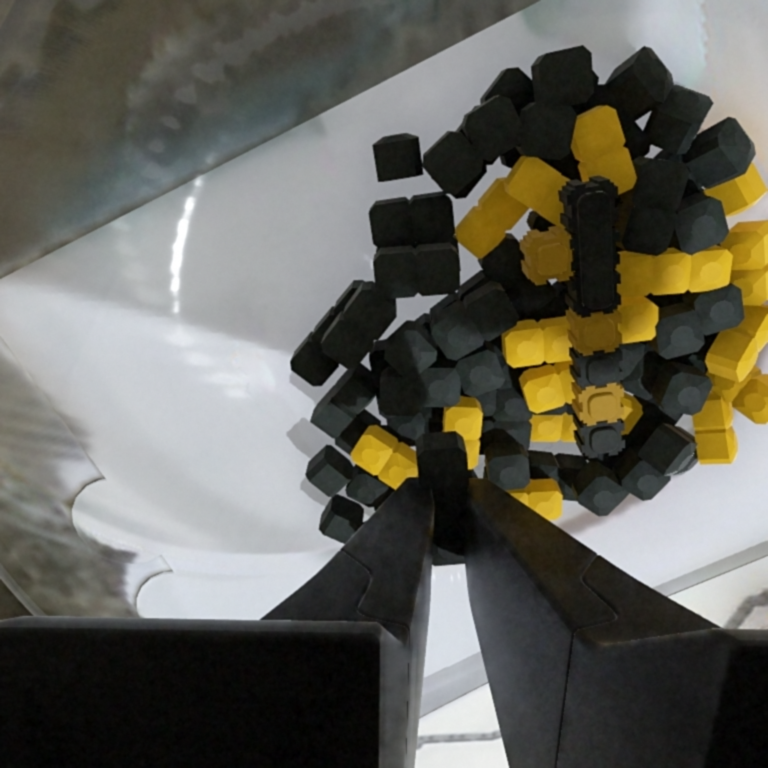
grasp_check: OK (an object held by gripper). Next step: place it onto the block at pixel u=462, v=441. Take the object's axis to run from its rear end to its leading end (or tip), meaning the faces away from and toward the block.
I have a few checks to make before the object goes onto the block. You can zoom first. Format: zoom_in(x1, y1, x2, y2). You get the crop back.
zoom_in(340, 400, 570, 630)
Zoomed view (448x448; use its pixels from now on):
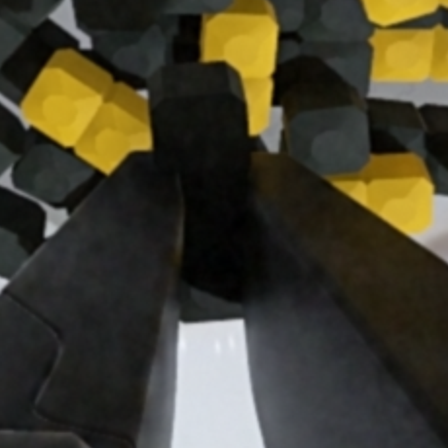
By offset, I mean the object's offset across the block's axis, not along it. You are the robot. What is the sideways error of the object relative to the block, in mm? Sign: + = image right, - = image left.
-5 mm
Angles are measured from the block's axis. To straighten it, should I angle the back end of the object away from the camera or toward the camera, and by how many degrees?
Away from the camera, 2.7 degrees
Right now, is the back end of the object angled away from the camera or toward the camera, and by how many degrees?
Toward the camera, 2.7 degrees
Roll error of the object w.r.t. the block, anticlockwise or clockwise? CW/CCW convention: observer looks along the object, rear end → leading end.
Anticlockwise
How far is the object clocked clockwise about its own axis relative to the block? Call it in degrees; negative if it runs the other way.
-7.6
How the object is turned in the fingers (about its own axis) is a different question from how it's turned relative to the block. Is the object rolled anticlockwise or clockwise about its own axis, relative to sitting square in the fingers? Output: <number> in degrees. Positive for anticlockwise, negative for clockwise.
6.7
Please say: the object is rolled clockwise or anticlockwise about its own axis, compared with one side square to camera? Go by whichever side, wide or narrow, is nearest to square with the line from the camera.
Clockwise
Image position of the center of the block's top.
(238, 79)
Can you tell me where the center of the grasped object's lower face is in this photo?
(201, 174)
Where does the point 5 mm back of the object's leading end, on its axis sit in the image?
(205, 203)
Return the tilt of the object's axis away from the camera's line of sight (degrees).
30.7
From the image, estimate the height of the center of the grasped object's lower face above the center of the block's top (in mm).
17
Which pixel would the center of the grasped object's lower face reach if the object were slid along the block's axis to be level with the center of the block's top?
(191, 86)
